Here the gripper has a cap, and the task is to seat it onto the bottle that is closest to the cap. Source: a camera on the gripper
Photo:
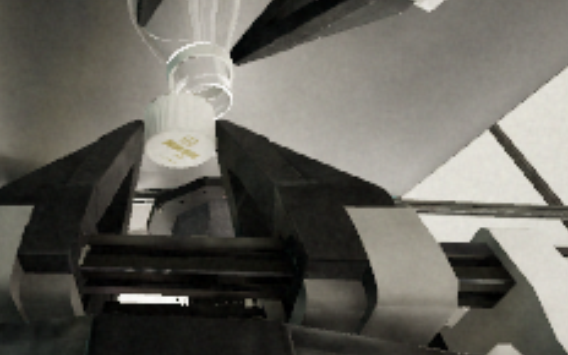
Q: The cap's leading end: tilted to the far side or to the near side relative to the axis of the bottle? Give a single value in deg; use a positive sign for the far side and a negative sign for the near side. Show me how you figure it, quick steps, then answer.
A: Leading end at [179, 115]
10 mm back along its center line: [179, 133]
If it were straight, that would be at [181, 132]
The difference has a component of 0.9 px to the far side
At about 1.53 px/mm, that's 0.9 / 1.53 = 0.6 mm
Its back end leans asin(0.6 / 10) = 3° that way, so its leading end points to the near side
So: -3
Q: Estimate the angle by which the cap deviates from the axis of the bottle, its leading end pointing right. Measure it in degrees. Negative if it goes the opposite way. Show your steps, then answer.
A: Leading end at [179, 115]
10 mm back along its center line: [179, 133]
If it were straight, that would be at [181, 132]
The difference has a component of 2.6 px left
At about 2.38 px/mm, that's 2.6 / 2.38 = 1.1 mm
Its back end leans asin(1.1 / 10) = 6° that way, so its leading end points right
So: 6
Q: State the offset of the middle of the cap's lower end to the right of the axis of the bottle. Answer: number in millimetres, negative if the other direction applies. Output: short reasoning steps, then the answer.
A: Leading end at [179, 115], bottle at [205, 103]
Gap along the axis ≈ 5.0 mm
Pushed straight on, it lands at [178, 107]
Its miss has a component of 27.3 px left
Scale that way ≈ 2.28 px/mm
Offset = 27.3 / 2.28 = 12.0 mm
So: -12.0
